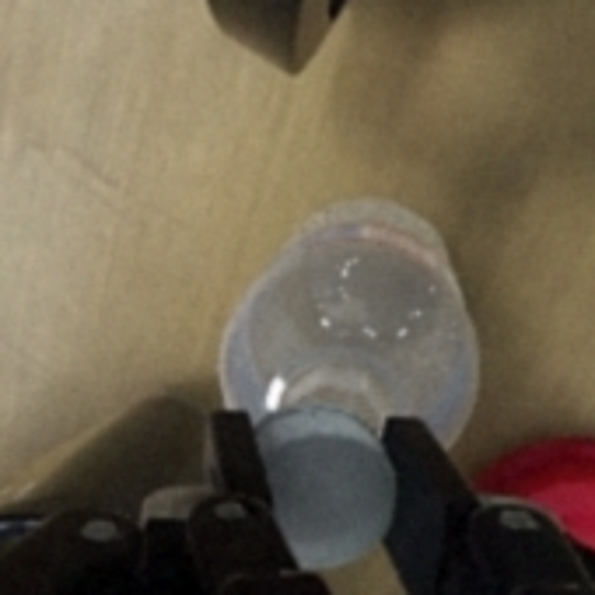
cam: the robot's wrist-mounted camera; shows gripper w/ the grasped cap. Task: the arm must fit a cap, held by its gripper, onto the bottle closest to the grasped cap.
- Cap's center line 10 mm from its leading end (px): (318, 497)
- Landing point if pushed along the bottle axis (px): (317, 437)
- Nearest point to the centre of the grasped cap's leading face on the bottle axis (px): (325, 466)
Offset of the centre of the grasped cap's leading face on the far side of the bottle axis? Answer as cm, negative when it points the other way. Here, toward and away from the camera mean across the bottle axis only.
0.2
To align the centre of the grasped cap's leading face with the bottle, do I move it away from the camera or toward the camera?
Toward
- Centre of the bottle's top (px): (332, 431)
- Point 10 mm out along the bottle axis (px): (329, 447)
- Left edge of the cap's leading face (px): (232, 463)
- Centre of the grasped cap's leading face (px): (309, 472)
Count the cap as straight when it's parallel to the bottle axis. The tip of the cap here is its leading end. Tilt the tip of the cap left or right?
Right
